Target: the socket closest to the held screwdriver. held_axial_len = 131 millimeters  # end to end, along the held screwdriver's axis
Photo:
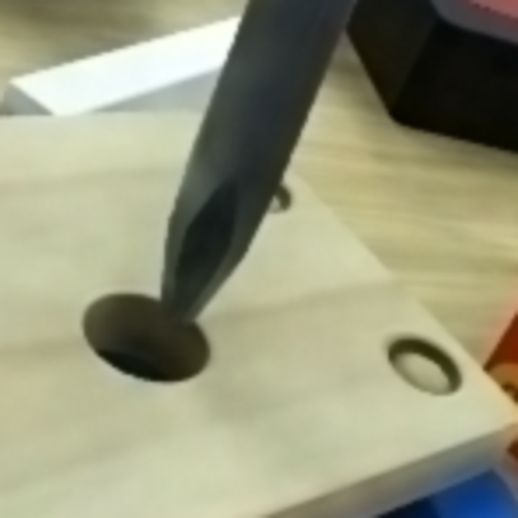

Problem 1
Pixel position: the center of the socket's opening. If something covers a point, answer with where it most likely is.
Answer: (147, 335)

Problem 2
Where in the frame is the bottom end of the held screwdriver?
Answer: (176, 315)

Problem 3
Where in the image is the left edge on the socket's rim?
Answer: (86, 310)

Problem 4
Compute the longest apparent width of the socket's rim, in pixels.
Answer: 131 px

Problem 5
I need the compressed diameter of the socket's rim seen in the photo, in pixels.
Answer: 80 px

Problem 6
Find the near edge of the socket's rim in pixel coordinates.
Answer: (130, 374)

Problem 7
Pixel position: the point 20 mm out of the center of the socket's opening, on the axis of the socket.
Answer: (207, 197)

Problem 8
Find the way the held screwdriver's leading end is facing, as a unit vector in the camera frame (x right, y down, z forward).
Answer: [-0.40, 0.85, 0.34]

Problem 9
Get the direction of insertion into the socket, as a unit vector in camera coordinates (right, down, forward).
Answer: [-0.42, 0.77, 0.47]

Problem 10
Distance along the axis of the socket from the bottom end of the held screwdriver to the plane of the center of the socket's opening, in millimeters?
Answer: 3 mm

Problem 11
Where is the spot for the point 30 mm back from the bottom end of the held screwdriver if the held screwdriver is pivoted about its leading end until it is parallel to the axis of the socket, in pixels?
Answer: (272, 98)

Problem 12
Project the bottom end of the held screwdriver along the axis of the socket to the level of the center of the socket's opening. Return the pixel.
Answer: (167, 335)

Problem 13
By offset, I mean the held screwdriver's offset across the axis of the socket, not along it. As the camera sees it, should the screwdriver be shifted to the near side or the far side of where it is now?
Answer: the near side

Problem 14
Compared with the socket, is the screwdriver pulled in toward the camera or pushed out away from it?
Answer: Pushed out

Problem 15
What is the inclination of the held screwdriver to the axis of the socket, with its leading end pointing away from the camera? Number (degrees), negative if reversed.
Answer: -9

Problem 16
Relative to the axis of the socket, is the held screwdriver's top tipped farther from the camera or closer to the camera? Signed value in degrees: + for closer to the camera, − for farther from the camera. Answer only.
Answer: -9

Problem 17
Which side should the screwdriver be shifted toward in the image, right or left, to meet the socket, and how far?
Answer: Left, 2 mm
